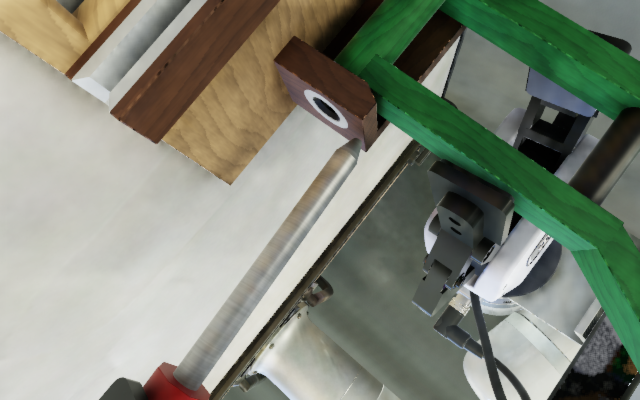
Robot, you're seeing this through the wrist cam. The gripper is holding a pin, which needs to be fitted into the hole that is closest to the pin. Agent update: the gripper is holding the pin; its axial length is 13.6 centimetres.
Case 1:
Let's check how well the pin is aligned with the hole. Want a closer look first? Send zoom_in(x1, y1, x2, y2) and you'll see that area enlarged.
zoom_in(290, 30, 480, 220)
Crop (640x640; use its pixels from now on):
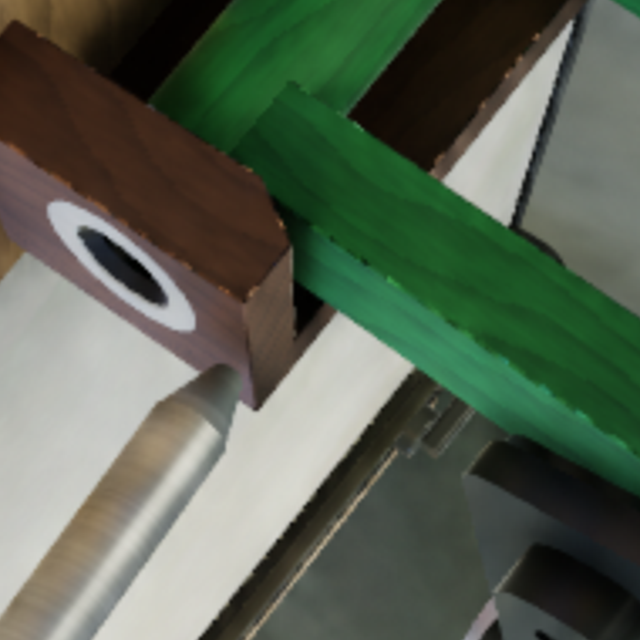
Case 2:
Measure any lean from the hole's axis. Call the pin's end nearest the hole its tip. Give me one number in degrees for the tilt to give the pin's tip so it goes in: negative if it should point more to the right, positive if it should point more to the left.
-3°
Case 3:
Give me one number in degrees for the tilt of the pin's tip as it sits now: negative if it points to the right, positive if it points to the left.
+3°
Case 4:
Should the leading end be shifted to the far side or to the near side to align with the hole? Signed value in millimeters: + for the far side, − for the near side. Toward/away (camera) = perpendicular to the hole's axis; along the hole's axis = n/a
6
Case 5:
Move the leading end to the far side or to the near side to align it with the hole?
Far side
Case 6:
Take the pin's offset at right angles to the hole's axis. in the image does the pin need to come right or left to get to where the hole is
left
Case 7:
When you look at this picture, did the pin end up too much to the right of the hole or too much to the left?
right
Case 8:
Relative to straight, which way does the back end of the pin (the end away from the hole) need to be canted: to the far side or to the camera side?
Far side
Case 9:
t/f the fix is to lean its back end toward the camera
false
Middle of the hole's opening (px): [122, 266]
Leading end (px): [229, 373]
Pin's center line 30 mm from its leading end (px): [70, 594]
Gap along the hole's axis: 3 mm
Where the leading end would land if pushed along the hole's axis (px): [246, 352]
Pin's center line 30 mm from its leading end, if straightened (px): [53, 589]
